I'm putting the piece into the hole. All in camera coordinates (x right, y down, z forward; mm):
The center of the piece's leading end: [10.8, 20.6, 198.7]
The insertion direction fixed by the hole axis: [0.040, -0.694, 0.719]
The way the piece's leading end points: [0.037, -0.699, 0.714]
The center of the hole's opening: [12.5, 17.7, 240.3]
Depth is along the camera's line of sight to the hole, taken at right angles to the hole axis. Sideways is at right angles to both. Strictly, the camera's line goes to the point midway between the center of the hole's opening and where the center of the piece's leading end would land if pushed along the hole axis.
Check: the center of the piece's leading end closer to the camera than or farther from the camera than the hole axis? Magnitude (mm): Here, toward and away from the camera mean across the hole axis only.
closer, 26.8 mm
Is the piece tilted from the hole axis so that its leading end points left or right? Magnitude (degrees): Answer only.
left, 0.2 degrees
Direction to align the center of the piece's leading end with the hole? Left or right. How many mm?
left, 0.6 mm
